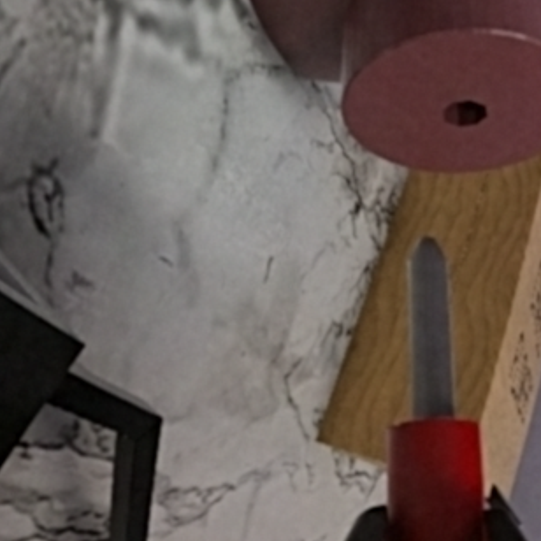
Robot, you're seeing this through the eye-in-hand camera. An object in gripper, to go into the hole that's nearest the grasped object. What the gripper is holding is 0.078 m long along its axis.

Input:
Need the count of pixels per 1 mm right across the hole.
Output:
4.6
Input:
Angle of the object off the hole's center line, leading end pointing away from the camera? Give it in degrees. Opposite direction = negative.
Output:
5.8
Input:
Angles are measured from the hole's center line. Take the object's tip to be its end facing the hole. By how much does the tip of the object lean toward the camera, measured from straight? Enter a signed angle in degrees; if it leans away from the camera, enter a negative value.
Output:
-5.8°
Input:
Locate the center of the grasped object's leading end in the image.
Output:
(427, 239)
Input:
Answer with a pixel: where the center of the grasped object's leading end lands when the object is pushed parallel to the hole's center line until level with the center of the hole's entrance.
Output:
(422, 109)
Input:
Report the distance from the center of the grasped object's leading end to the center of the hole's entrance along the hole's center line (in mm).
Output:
30.1
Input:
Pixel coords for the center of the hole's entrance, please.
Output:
(464, 113)
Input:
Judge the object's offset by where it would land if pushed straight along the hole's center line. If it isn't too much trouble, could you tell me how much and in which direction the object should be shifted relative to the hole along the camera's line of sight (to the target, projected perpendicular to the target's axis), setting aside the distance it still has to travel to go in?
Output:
2.7 mm away from the camera
